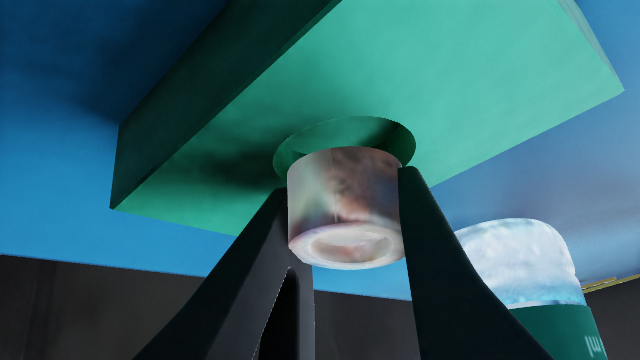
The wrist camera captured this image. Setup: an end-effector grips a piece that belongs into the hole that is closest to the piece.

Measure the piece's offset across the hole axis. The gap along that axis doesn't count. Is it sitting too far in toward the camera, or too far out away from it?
Too far out away from it

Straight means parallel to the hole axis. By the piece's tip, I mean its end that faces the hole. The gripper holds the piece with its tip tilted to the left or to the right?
The tip is tilted to the right.
